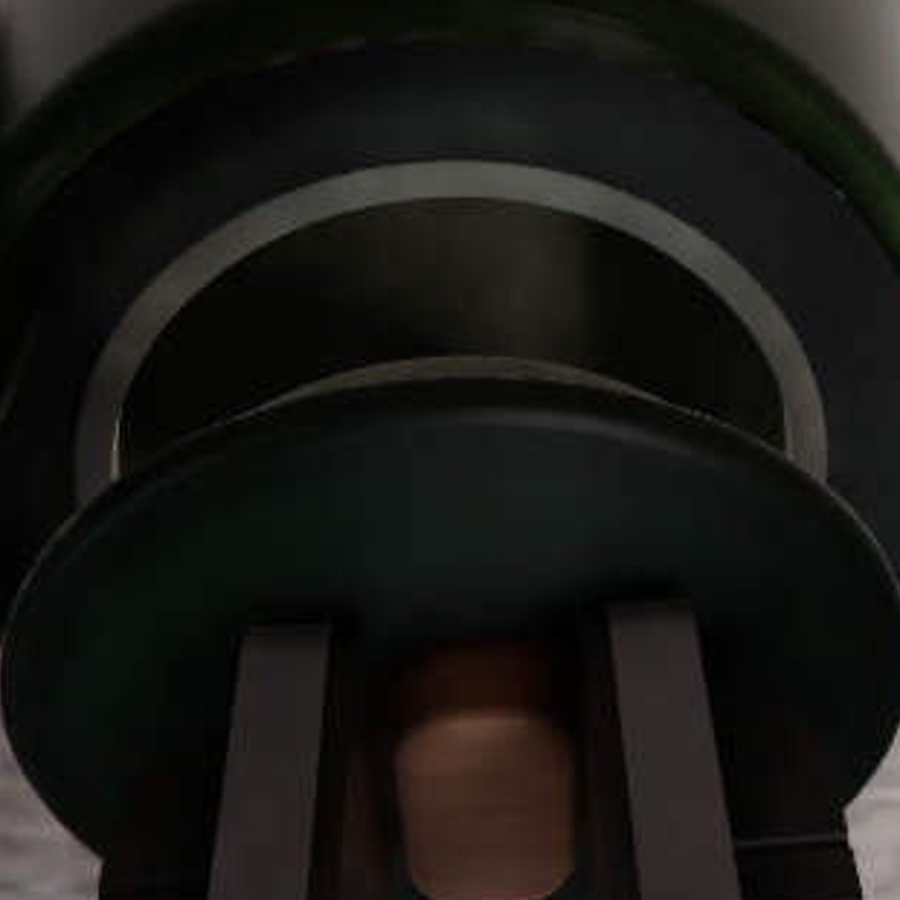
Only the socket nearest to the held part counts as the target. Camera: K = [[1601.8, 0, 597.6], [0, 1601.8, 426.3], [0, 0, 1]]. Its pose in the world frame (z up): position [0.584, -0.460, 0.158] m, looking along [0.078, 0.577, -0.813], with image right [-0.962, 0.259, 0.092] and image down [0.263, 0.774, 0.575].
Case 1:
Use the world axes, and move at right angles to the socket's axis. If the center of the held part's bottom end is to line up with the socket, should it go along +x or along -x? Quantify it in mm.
0 mm
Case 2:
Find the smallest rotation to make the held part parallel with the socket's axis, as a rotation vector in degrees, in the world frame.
[8, -3, 0]
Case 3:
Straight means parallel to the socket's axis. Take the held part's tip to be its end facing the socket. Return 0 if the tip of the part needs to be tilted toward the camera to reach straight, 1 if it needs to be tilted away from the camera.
1
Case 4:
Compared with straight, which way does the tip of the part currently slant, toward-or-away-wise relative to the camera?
Toward the camera
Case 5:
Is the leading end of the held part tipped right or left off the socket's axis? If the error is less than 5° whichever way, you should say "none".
none
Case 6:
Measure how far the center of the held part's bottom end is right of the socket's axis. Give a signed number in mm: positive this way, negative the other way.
0
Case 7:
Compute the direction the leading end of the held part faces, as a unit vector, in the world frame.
[-0.05, -0.14, -0.99]
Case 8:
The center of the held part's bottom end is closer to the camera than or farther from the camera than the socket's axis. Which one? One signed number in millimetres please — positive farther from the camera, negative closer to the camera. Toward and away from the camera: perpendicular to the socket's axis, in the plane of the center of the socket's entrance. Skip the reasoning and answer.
0
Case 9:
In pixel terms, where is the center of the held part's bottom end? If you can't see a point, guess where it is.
(465, 587)
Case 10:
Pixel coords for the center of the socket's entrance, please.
(459, 502)
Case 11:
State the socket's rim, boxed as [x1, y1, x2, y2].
[108, 197, 793, 740]
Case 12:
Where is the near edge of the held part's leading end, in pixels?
(455, 346)
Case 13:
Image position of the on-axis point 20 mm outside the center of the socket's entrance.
(465, 679)
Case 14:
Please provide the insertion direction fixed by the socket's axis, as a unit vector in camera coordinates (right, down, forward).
[-0.09, -0.58, 0.81]
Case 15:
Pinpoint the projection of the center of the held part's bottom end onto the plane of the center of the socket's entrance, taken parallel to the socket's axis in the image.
(461, 500)
